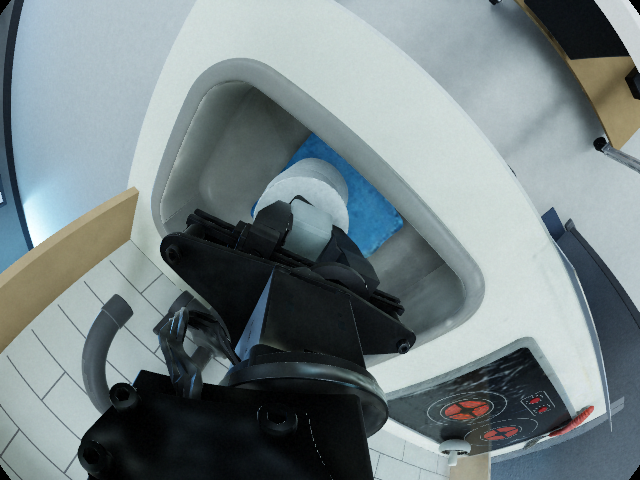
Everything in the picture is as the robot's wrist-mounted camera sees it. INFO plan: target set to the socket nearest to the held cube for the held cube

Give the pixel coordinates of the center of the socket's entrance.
(300, 224)
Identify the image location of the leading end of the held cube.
(305, 222)
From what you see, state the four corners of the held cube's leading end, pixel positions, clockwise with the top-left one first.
(294, 196), (333, 214), (315, 245), (278, 229)
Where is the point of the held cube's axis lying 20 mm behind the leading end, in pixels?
(301, 241)
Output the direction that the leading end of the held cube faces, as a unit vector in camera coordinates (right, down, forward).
[0.05, -0.55, 0.83]
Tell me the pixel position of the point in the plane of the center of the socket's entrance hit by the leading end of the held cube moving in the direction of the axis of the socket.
(305, 220)
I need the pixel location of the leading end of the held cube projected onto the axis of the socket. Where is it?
(300, 226)
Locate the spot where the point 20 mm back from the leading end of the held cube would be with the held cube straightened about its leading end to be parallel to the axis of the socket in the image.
(305, 235)
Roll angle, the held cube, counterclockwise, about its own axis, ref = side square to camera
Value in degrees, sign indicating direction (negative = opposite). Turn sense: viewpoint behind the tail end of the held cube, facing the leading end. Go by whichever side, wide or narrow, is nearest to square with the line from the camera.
-15
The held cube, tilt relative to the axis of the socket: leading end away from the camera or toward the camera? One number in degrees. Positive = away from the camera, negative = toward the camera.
-11
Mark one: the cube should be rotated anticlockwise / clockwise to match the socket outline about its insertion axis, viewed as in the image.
clockwise
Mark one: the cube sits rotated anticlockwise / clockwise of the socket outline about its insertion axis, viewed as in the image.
anticlockwise
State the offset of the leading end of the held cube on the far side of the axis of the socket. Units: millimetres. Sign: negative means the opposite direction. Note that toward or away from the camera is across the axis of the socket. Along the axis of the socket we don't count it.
-2
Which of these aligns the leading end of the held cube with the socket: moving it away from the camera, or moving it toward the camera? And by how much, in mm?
away, 2 mm
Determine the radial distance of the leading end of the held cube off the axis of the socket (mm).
4 mm
